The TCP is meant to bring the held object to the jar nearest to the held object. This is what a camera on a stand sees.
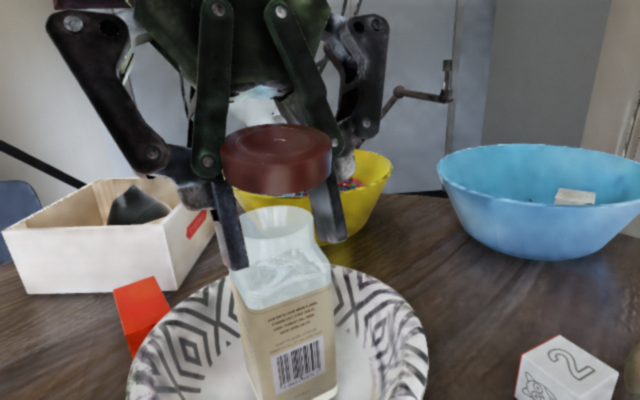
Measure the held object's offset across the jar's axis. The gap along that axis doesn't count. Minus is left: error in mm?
5 mm
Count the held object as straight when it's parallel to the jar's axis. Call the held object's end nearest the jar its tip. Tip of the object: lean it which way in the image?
Right
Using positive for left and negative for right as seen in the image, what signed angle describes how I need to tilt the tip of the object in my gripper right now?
-2.5°
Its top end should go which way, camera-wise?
Away from the camera.
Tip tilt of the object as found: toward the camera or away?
As found, the tip is tilted 9.4° away from the camera.
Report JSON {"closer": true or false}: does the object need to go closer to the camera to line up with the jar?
{"closer": false}
